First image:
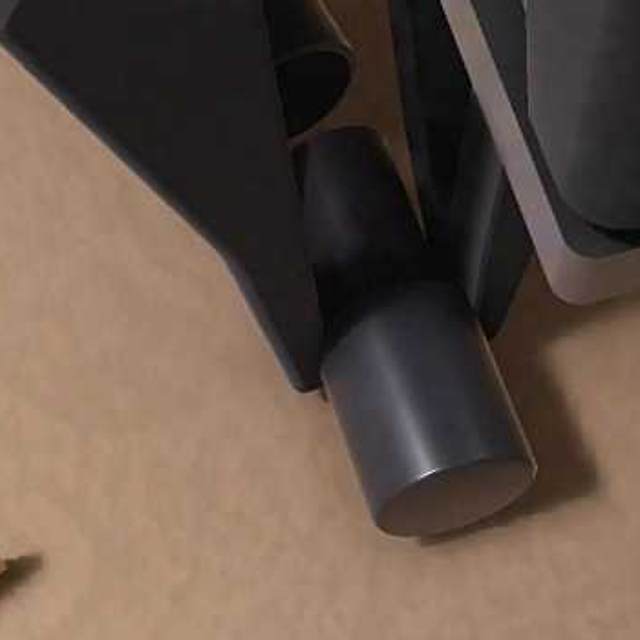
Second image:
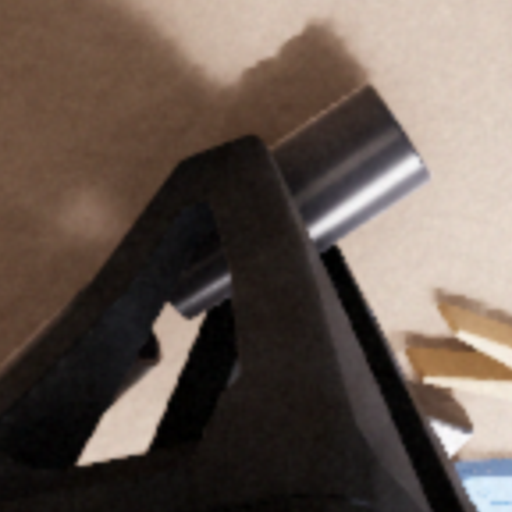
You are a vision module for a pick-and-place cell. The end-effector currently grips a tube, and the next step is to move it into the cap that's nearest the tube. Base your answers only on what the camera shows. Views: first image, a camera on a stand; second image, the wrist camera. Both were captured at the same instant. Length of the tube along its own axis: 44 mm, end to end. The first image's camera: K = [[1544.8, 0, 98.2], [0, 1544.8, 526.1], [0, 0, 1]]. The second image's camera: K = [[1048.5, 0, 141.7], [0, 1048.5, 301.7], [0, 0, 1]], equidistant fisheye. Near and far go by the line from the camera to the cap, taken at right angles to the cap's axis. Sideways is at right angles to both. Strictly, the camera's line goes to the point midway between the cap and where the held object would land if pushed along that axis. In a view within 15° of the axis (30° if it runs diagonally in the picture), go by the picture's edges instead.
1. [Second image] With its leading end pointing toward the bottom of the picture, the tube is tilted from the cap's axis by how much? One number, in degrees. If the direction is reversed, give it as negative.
-9
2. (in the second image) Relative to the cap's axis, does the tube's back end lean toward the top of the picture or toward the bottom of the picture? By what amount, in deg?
down, 9 deg
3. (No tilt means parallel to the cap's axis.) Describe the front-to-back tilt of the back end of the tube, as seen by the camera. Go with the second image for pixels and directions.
Leaning away from the camera
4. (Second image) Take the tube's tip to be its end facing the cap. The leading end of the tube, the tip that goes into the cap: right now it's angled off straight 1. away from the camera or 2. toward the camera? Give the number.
2
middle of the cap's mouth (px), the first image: x=291, y=100
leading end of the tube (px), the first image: x=330, y=165
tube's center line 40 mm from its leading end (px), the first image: x=444, y=470
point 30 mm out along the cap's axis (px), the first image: x=412, y=301
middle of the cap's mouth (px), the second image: x=123, y=322
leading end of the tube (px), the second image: x=169, y=283
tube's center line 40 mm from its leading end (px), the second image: x=383, y=142
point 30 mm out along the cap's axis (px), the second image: x=257, y=198
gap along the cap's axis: 10.3 mm
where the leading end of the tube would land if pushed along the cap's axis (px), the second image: x=124, y=324
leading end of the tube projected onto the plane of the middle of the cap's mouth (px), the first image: x=289, y=98
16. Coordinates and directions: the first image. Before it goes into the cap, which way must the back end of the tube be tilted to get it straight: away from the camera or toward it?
The back end must be tilted 5° away from the camera.
